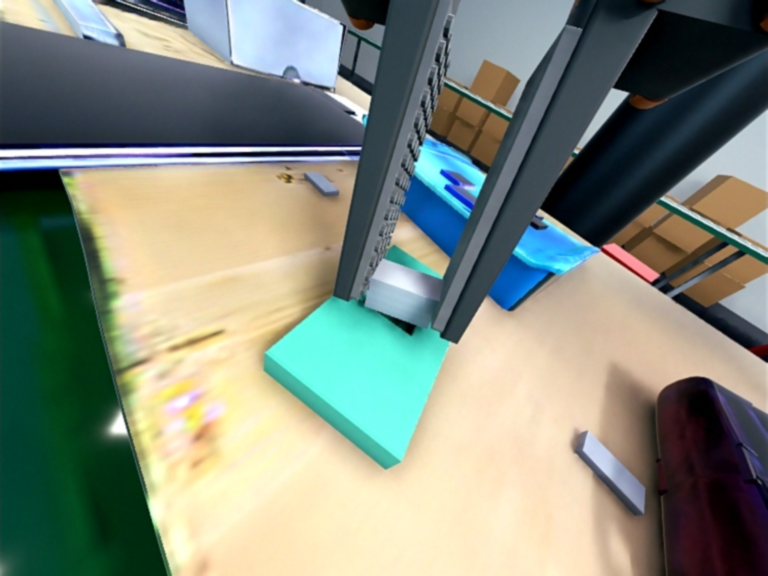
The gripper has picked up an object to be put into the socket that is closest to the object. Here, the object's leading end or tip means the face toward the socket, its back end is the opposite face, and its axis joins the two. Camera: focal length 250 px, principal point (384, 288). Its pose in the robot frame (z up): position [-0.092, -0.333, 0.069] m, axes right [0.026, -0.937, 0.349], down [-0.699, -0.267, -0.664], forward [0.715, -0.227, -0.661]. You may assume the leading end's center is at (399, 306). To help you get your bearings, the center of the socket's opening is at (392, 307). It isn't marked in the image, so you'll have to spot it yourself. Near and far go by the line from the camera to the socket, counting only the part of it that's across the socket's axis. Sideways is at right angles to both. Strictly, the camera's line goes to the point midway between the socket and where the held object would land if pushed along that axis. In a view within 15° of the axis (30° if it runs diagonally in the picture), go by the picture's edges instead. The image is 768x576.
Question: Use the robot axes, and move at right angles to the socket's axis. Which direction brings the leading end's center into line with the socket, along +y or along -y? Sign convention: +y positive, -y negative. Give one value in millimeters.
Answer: 0.8

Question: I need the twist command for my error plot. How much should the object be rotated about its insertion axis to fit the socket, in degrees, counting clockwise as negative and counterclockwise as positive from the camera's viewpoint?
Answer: -12°

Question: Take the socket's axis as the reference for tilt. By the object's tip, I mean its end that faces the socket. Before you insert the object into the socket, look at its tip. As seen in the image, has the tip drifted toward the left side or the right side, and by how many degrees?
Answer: The right side, 9 degrees

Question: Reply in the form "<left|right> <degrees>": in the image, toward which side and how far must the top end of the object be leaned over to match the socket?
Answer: right 9

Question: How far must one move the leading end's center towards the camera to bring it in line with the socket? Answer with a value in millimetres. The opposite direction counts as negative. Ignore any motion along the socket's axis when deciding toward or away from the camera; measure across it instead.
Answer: -2.1

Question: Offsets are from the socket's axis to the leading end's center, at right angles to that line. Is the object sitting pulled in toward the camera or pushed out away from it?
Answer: Pulled in toward the camera, 2.1 mm.

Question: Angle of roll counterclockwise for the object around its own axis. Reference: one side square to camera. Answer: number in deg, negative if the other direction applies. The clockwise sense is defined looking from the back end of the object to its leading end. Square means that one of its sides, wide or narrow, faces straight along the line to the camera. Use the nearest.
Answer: 0

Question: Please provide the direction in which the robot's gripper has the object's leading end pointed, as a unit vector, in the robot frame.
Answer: [-0.02, -0.16, -0.99]

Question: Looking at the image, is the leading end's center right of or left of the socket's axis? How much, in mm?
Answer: right, 1.8 mm

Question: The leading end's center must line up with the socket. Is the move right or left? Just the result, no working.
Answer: left

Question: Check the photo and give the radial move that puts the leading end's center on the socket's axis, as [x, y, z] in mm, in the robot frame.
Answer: [2.6, 0.8, 0.0]

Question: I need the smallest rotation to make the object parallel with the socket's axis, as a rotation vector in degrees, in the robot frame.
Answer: [9, -1, 0]

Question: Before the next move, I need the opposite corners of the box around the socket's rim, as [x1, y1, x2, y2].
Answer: [358, 282, 423, 336]

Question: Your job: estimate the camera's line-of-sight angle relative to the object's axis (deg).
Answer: 45 deg

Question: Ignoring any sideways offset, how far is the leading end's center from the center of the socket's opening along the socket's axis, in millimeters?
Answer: 4.2 mm

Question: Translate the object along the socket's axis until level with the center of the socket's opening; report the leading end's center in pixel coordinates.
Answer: (394, 314)

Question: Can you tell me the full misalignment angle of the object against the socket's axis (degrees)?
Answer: 9 deg
